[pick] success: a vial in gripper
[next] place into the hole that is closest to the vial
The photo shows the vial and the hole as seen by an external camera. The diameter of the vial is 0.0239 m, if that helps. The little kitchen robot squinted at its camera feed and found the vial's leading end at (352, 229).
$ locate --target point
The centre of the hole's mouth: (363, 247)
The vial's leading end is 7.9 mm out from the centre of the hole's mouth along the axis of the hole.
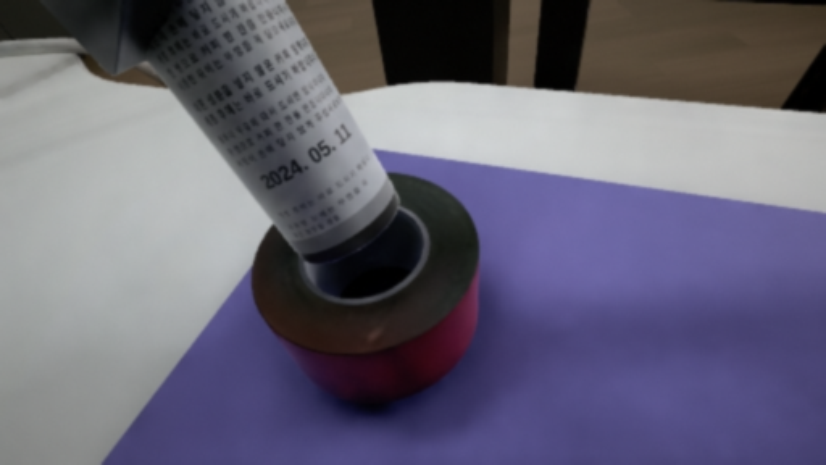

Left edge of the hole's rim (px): (304, 266)
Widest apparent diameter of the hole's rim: 120 px
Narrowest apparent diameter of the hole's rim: 89 px
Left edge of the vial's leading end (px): (304, 258)
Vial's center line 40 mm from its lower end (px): (228, 45)
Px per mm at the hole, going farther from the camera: 3.3
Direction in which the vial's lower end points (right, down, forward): [0.46, 0.77, 0.45]
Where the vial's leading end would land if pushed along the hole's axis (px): (360, 253)
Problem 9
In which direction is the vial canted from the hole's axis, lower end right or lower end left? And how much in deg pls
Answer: Right, 14.6°
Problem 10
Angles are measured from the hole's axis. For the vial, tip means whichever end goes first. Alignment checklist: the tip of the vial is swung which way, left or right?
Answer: right
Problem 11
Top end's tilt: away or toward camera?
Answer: away
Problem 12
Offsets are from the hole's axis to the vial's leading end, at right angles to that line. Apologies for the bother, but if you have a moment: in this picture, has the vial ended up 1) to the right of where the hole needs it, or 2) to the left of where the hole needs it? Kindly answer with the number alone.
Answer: 2
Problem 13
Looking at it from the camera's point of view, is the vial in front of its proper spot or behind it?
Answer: front
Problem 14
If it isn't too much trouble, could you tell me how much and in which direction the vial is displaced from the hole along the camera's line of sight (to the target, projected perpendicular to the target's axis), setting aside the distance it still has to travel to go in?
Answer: 1 mm toward the camera
